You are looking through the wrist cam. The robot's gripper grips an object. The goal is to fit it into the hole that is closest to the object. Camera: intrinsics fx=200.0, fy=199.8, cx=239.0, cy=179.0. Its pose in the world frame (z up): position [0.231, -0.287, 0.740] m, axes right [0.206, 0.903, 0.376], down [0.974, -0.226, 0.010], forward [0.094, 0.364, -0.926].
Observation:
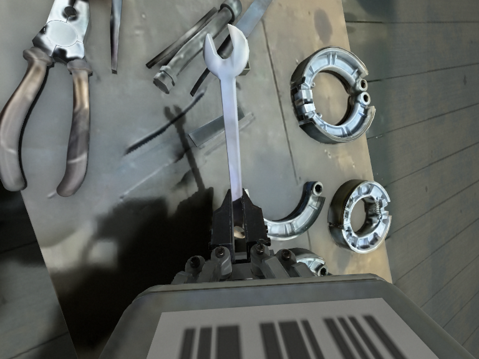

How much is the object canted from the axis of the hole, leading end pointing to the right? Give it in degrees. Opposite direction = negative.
0
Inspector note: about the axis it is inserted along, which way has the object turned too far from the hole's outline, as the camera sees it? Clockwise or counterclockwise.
clockwise
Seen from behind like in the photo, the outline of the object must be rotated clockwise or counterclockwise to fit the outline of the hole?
counterclockwise
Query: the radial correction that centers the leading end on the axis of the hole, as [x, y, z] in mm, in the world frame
[0.5, -0.6, 1.4]
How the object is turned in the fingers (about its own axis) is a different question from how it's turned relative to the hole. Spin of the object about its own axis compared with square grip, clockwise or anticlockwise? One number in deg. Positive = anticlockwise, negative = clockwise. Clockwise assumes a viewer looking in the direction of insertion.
-17
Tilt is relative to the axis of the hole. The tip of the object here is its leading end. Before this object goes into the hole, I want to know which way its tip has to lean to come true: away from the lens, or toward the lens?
Toward the lens
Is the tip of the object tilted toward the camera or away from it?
away
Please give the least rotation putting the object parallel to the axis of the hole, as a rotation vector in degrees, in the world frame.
[-1, -9, -3]
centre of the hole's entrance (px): (241, 259)
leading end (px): (239, 235)
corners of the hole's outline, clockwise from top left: (230, 256), (251, 254), (252, 262), (230, 264)
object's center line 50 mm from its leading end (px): (236, 190)
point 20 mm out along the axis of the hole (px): (239, 242)
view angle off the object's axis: 41°
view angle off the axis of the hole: 44°
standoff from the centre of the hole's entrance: 26 mm
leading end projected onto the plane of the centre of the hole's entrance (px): (241, 258)
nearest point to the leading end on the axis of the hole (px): (239, 237)
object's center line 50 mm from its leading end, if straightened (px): (235, 184)
